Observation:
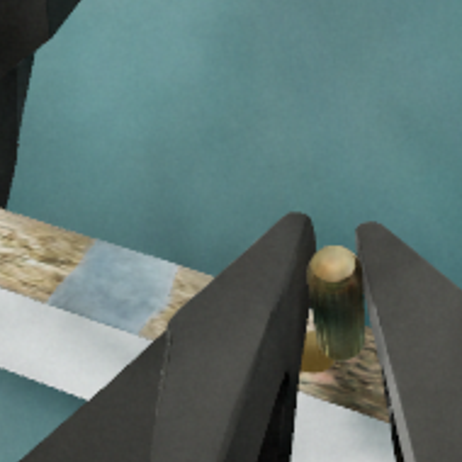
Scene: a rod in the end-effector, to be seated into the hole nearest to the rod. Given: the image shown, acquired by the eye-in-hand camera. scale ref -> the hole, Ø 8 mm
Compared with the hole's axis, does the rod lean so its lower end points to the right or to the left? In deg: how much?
right, 1°

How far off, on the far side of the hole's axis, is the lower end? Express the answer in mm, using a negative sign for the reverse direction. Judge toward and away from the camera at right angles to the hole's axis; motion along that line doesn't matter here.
-2

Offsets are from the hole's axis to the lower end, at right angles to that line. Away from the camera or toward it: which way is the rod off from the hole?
toward

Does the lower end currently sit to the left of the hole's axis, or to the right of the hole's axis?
right

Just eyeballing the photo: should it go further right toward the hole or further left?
It should go further left.
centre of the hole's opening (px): (313, 352)
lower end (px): (341, 345)
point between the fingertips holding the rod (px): (334, 249)
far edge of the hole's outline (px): (312, 331)
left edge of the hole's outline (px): (290, 354)
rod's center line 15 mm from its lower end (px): (337, 298)
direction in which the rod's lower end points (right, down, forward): [0.09, 0.50, 0.86]
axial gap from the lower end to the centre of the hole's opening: 6 mm
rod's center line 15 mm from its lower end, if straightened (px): (339, 298)
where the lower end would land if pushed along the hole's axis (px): (342, 360)
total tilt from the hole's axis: 1°
